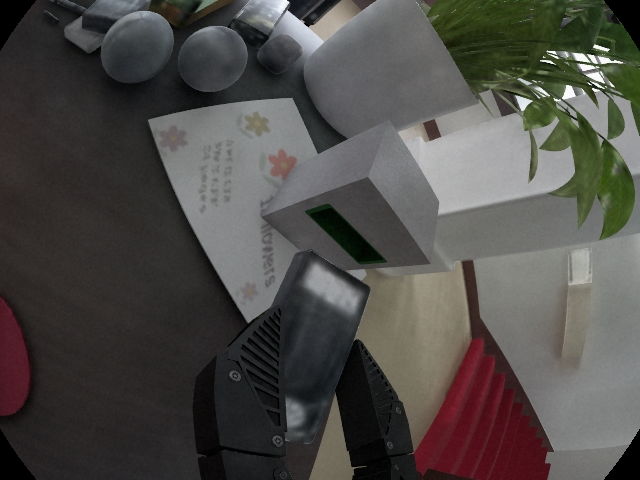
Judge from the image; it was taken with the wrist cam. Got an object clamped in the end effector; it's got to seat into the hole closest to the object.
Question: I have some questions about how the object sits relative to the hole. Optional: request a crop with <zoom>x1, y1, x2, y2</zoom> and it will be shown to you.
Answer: <zoom>190, 220, 450, 480</zoom>
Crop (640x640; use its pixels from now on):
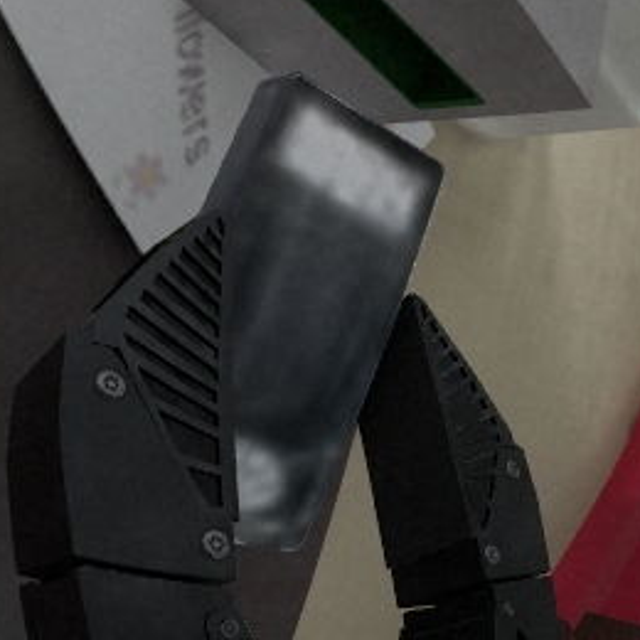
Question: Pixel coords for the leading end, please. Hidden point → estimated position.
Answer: (358,122)
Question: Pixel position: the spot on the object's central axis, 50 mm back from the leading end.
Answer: (286,304)
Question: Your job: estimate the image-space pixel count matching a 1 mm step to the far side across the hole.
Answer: 1.9
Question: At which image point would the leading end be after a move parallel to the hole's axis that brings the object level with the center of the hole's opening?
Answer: (389,44)
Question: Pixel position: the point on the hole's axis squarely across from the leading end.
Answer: (359,122)
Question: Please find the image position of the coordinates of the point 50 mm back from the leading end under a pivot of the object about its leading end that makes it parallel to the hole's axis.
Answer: (285,302)
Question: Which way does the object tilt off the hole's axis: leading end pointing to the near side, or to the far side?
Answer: Near side
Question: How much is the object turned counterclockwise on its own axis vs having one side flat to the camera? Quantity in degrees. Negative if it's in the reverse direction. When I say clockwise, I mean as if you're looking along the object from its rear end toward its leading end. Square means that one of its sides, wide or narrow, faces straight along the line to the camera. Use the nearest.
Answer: -33
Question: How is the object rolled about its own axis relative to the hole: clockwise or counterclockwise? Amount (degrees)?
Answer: Counterclockwise, 8°
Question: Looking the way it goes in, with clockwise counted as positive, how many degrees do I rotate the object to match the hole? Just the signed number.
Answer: +8
